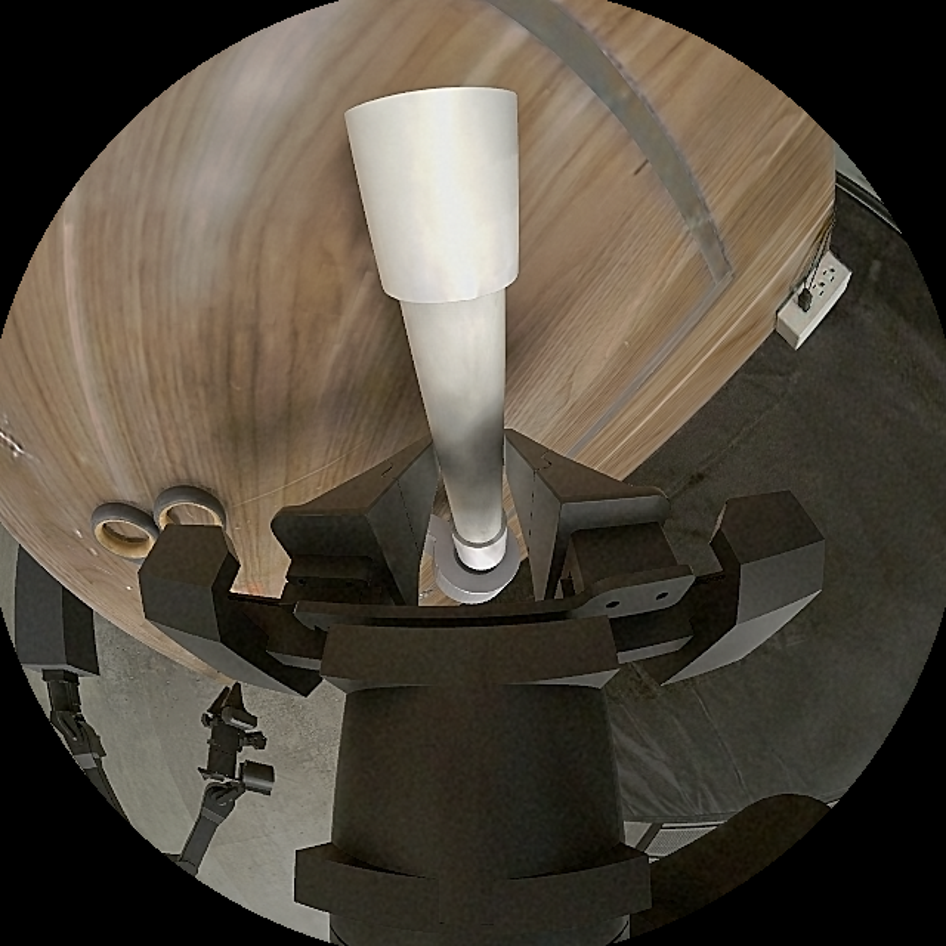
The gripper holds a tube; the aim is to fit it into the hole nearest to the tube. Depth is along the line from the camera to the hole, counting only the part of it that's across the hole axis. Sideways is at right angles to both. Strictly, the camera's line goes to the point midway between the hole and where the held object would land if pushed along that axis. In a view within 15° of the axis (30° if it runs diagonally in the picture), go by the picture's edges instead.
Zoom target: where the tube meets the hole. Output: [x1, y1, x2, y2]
[410, 430, 600, 620]
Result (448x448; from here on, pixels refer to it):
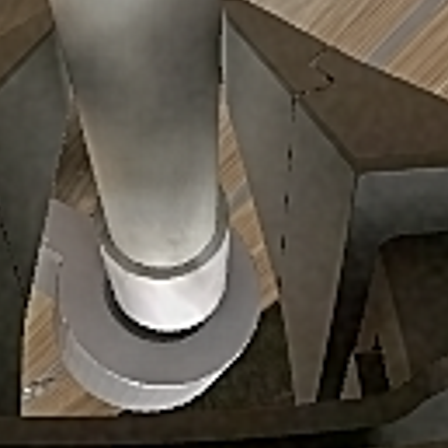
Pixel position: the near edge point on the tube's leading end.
(145, 326)
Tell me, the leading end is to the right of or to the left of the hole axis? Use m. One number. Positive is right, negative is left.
0.0009
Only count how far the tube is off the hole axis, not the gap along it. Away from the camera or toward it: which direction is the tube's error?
Away from the camera.
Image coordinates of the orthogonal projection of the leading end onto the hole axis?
(162, 282)
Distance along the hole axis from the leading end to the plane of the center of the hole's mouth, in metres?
Unclear at this size: probably 0.0000 to 0.0100 m. A closer look would settle it.
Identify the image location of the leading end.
(168, 276)
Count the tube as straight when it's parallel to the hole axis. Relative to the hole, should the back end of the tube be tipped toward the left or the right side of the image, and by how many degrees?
Toward the right side, 11 degrees
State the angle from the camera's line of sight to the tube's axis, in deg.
20
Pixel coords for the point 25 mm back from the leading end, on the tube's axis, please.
(165, 244)
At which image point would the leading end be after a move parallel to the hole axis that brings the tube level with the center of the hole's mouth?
(167, 280)
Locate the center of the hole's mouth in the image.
(160, 286)
